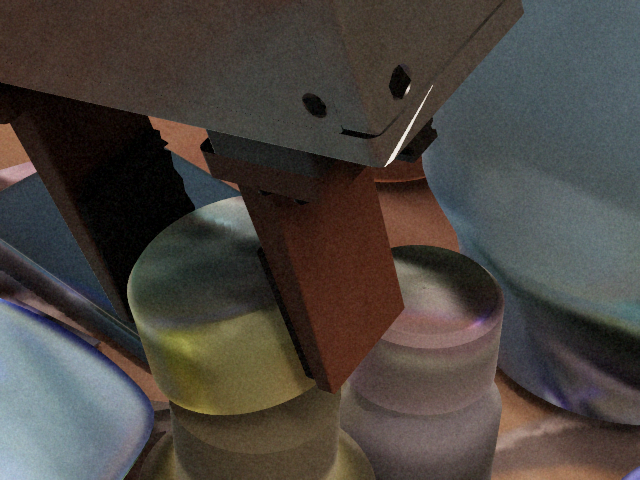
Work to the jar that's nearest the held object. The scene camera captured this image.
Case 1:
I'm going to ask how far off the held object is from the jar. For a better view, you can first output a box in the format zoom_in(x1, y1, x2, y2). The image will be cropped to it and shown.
zoom_in(60, 170, 370, 480)
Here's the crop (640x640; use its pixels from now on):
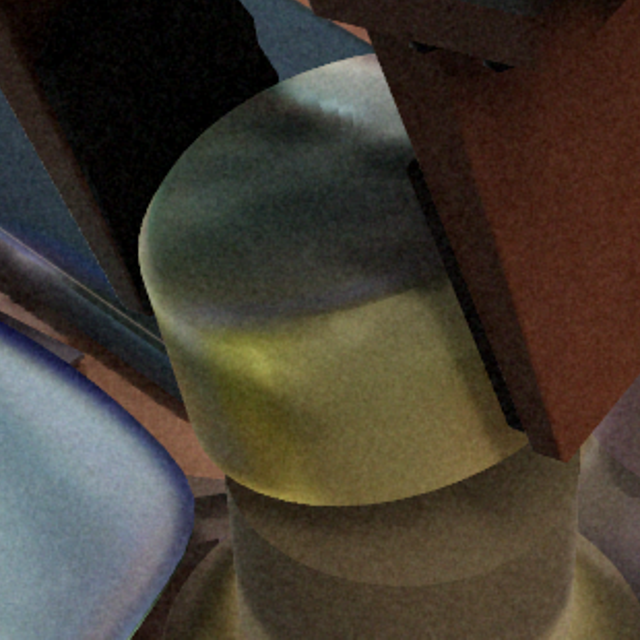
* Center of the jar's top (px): [403, 453]
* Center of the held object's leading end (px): [402, 344]
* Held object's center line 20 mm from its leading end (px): [354, 198]
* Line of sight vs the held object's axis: 52°
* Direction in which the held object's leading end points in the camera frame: [0.22, 0.79, 0.58]
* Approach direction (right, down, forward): [-0.02, 0.79, 0.61]
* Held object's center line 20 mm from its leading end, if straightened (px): [399, 198]
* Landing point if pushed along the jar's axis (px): [402, 398]
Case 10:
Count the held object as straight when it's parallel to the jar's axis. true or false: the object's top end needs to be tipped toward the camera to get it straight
true
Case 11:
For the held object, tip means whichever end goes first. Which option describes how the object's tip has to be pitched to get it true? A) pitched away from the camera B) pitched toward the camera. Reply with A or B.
A
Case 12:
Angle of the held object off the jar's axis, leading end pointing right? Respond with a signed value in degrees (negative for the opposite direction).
14
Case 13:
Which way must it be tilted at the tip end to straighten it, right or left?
left
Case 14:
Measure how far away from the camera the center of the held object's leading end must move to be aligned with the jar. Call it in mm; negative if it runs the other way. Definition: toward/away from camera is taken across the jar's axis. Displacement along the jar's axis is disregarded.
-8
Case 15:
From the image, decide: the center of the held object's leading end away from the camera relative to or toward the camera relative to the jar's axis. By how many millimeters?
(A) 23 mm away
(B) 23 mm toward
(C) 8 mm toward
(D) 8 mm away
D
